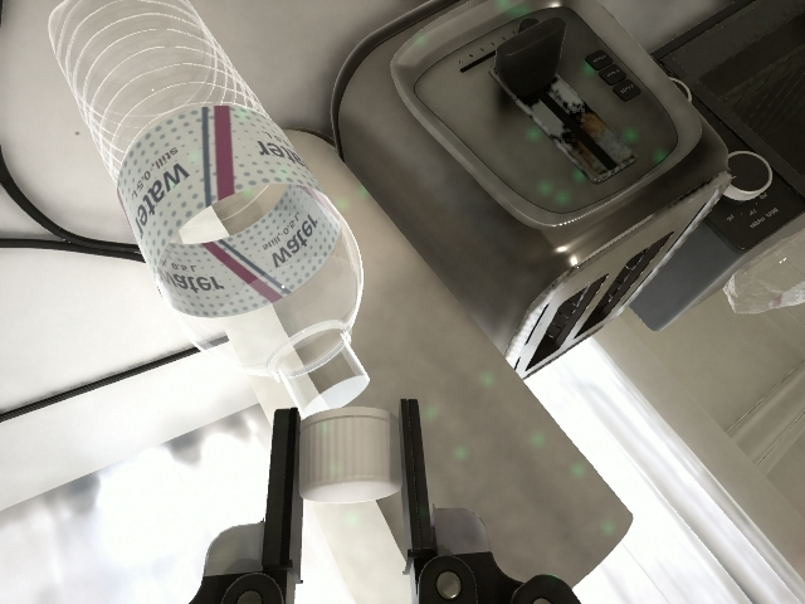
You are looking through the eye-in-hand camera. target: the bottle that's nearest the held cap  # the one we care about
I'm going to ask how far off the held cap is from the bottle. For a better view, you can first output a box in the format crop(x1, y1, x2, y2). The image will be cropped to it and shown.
crop(230, 360, 410, 540)
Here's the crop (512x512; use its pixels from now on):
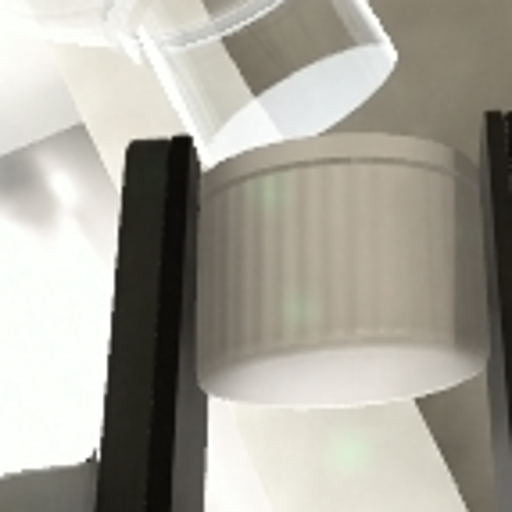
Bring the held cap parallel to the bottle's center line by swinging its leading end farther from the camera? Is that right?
no
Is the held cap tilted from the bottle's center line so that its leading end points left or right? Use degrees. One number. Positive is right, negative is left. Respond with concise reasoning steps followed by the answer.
Leading end at (338, 185)
10 mm back along its center line: (342, 288)
If it were straight, that would be at (389, 275)
The difference has a component of 48.2 px left
At about 10.85 px/mm, that's 48.2 / 10.85 = 4.4 mm
Its rear end leans asin(4.4 / 10) = 26° that way, so its leading end points right
Answer: 26
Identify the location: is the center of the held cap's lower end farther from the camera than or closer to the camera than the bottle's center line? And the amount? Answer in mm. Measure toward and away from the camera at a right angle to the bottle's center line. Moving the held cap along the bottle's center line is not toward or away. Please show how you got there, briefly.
Leading end at (338, 185), bottle at (303, 109)
Gap along the axis ≈ 9.5 mm
Pushed straight on, it lands at (292, 105)
Its miss has a component of 8.7 px closer to the camera
Scale that way ≈ 2.96 px/mm
Offset = 8.7 / 2.96 = 2.9 mm
Answer: closer, 2.9 mm
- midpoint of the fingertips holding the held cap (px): (339, 171)
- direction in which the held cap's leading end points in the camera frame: [-0.09, -0.84, 0.54]
